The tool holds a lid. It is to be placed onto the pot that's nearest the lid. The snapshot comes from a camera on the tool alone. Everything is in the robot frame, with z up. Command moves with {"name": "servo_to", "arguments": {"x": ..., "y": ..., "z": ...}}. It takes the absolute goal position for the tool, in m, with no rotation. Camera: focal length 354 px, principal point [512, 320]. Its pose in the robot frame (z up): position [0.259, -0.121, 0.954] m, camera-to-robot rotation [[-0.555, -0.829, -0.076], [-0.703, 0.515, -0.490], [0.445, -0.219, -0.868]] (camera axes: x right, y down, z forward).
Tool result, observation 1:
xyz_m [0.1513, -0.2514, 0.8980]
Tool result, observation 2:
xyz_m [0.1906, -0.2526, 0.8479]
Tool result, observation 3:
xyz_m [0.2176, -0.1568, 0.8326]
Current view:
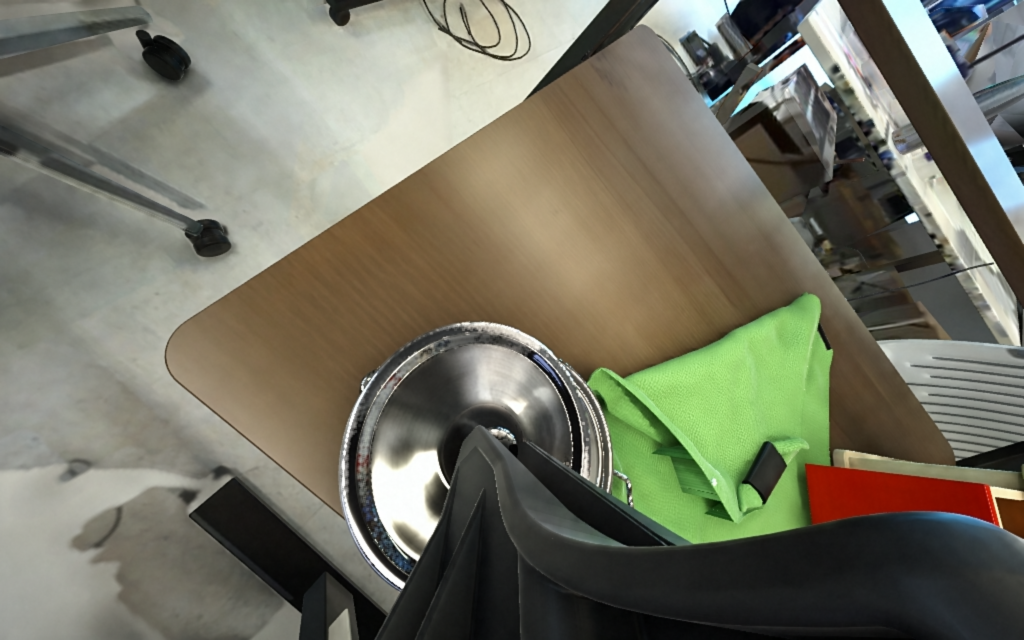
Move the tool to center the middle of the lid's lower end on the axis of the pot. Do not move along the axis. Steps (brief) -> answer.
Now at [0.2176, -0.1568, 0.8326]
Move by [-0.0196, -0.0134, 0.0000]
x: 0.2176 - 0.0196 = 0.1980
y: -0.1568 - 0.0134 = -0.1702
z: 0.8326 + 0.0000 = 0.8326
Answer: {"name": "servo_to", "arguments": {"x": 0.1980, "y": -0.1702, "z": 0.8326}}
